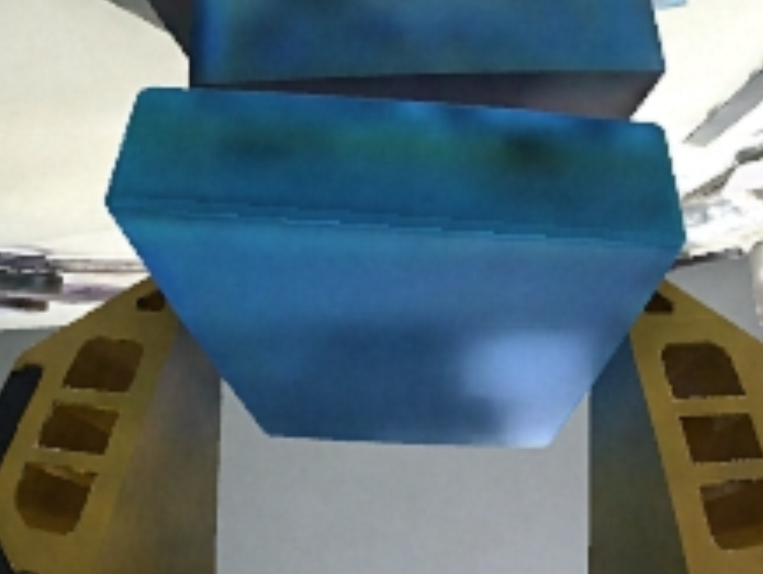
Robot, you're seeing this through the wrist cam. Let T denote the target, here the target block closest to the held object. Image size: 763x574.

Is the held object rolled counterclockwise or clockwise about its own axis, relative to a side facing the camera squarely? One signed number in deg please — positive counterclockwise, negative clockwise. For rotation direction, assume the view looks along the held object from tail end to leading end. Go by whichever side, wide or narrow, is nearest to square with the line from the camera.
+1
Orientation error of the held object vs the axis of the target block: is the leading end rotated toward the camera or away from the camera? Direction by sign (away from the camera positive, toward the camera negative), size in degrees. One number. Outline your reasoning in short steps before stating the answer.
If it were straight, the held object would be seen about 82° from end-on
It's seen about 62° from end-on
Its tail end leans 82 - 62 = 20° toward the camera, so its leading end points away from the camera
Answer: +20
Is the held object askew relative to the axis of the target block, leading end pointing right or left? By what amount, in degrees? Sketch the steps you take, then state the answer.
Leading end at (405,273)
10 mm back along its center line: (403,324)
If it were straight, that would be at (408,329)
The difference has a component of 4.6 px left
At about 5.77 px/mm, that's 4.6 / 5.77 = 0.8 mm
Its tail end leans asin(0.8 / 10) = 5° that way, so its leading end points right
Answer: right, 5°
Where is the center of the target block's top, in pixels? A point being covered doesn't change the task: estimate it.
(434,151)
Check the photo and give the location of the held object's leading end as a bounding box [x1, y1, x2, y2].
[139, 85, 674, 372]
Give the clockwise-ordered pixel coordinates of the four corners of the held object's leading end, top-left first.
(139,85), (674,97), (548,372), (265,362)
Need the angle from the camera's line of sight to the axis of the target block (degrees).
72°
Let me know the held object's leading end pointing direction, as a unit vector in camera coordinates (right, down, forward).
[0.05, -0.84, 0.54]
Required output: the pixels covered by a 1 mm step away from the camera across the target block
1.6
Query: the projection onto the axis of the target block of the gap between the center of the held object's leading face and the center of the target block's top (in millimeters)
22.2 mm
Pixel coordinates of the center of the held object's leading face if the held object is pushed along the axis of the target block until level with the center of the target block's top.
(398,154)
